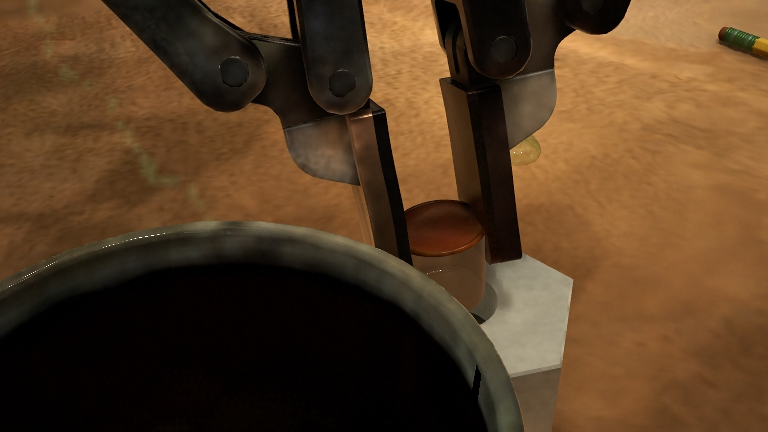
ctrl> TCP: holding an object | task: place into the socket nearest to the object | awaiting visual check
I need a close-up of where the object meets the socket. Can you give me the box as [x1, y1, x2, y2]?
[380, 200, 550, 370]
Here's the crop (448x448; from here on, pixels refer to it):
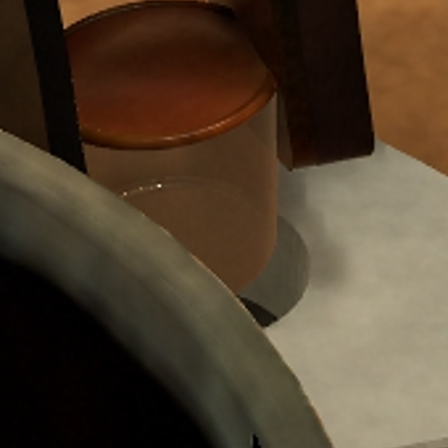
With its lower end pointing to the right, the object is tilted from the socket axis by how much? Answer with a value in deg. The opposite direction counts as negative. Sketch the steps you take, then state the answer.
Lower end at [170, 247]
10 mm back along its center line: [161, 153]
If it were straight, that would be at [174, 154]
The difference has a component of 12.7 px to the left
At about 12.19 px/mm, that's 12.7 / 12.19 = 1.0 mm
Its top leans asin(1.0 / 10) = 6° that way, so its lower end points to the right
Answer: 6
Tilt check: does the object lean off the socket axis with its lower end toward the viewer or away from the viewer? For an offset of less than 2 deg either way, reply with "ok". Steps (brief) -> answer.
If it were straight, the object would be seen about 50° from end-on
It's seen about 51° from end-on
Its top leans 51 - 50 = 1° away from the viewer, so its lower end points toward the viewer
Answer: ok
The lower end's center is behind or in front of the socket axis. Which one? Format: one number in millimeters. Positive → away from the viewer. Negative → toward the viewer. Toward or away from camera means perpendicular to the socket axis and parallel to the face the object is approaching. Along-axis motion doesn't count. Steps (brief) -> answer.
Lower end at [170, 247], socket at [194, 262]
Gap along the axis ≈ 2.3 mm
Pushed straight in, it lands at [169, 268]
Its miss has a component of 7.2 px toward the viewer
Scale that way ≈ 7.61 px/mm
Offset = 7.2 / 7.61 = 0.9 mm
Answer: -0.9
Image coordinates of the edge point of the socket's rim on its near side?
[191, 342]
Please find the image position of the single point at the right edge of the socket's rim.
[313, 268]
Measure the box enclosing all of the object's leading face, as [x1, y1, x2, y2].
[65, 182, 277, 318]
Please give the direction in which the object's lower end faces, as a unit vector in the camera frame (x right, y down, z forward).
[0.11, 0.83, 0.55]
